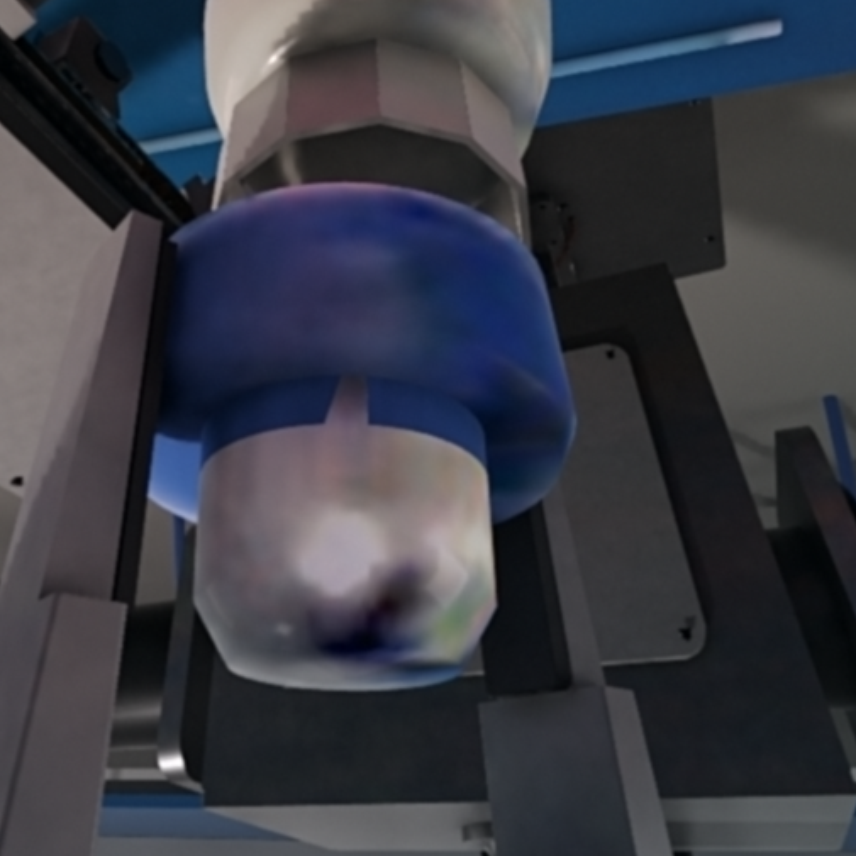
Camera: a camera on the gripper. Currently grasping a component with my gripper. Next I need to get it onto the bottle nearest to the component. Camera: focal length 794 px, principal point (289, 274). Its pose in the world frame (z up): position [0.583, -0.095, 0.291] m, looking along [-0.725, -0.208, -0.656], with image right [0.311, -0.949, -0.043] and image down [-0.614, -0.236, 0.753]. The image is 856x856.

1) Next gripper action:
Swing the component's rear end 4° towards the camera, pivoting on its leading end. Move the component 5 mm right and 3 mm away from the camera. Then guide it straight on.
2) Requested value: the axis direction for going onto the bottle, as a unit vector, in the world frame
[0.00, 0.00, -1.00]
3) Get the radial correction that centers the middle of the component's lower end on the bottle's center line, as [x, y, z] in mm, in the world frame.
[-1.2, -5.5, 0.0]
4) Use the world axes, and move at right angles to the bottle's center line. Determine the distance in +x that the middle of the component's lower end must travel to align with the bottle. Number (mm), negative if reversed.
-1
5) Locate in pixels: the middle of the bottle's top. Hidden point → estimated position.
(368, 245)
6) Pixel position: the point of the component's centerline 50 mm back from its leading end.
(343, 689)
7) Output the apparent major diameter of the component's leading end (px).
407 px
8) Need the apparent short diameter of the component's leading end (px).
228 px
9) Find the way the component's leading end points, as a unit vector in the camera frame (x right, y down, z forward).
[0.03, -0.80, 0.60]
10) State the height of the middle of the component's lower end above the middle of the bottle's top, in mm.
18 mm
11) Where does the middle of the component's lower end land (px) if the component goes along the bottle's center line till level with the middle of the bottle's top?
(340, 232)
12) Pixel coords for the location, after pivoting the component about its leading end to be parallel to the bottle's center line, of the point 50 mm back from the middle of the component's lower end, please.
(338, 681)
